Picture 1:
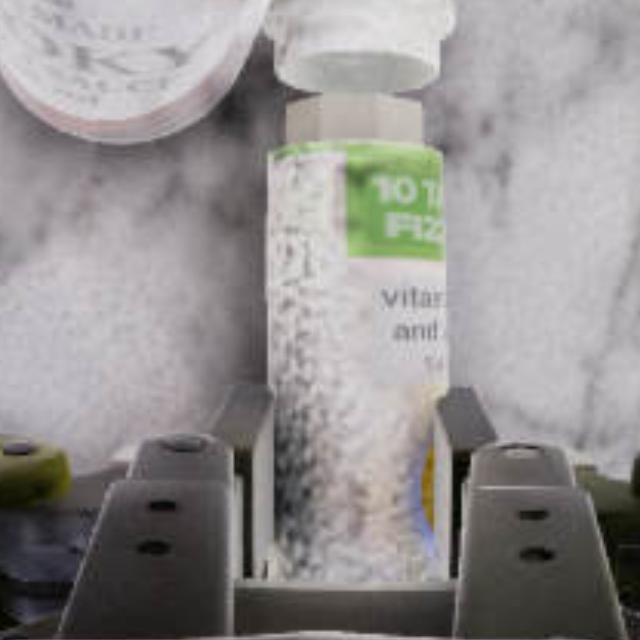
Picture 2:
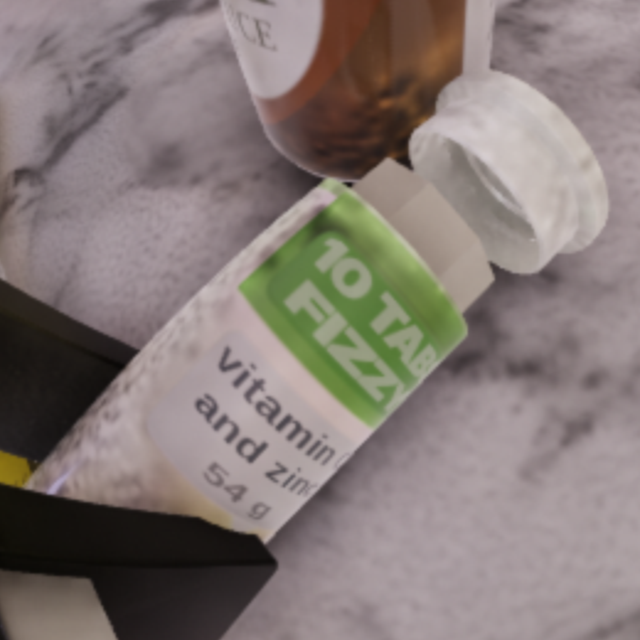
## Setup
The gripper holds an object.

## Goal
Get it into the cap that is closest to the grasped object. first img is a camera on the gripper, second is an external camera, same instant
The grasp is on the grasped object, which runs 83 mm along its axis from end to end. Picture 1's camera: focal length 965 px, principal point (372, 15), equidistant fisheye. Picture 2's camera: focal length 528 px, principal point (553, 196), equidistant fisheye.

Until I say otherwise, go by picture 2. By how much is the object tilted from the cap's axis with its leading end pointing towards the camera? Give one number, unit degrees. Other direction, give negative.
+1

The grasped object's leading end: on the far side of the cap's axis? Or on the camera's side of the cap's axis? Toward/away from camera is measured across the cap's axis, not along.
Camera's side

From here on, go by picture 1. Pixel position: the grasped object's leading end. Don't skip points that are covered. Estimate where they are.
(355, 109)

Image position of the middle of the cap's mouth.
(357, 74)

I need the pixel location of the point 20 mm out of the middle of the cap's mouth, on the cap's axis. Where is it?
(357, 188)

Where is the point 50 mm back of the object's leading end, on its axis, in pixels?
(356, 410)

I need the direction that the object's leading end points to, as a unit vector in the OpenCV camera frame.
[-0.01, -0.94, 0.33]

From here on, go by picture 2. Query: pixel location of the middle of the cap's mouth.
(471, 206)

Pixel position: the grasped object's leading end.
(433, 223)

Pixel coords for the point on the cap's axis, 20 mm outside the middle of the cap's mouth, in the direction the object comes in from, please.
(374, 295)

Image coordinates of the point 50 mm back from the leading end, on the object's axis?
(182, 466)

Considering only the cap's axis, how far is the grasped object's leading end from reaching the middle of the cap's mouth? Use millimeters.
7.0 mm

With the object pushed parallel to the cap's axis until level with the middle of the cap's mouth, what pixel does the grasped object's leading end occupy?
(467, 193)

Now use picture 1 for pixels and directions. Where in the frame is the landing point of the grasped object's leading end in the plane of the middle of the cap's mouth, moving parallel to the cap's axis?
(355, 69)

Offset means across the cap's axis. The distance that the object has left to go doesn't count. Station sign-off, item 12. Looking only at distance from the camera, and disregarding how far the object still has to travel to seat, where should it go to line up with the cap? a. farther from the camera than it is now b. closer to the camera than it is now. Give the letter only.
a

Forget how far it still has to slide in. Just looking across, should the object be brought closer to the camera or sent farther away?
farther away
